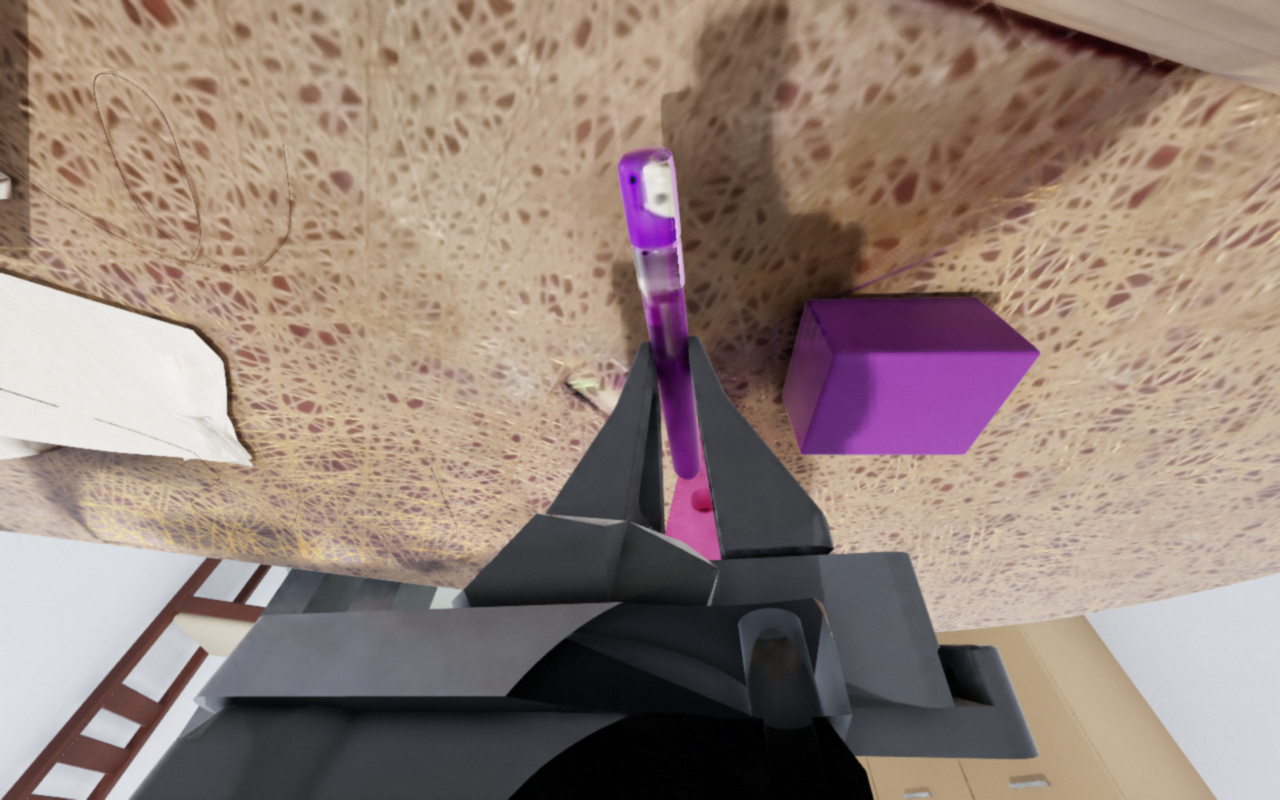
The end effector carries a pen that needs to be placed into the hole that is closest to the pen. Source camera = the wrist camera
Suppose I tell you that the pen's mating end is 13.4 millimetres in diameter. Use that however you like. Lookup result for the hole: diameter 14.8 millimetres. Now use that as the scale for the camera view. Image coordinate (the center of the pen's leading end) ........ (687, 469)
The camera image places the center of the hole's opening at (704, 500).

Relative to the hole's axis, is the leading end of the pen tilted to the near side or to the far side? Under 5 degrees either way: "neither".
neither
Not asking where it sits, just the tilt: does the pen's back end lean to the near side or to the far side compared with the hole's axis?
near side
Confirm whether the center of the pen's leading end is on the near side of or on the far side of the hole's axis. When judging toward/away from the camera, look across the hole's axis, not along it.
near side
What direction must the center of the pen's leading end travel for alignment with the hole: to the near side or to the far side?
far side
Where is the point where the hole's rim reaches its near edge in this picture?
(705, 512)
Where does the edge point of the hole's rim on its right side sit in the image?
(718, 498)
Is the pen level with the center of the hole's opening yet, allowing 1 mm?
no
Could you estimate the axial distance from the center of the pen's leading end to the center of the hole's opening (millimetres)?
31 mm
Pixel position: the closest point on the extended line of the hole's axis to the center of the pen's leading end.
(700, 462)
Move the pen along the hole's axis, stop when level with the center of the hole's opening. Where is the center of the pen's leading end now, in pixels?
(692, 507)
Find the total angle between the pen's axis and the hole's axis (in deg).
3.2 degrees
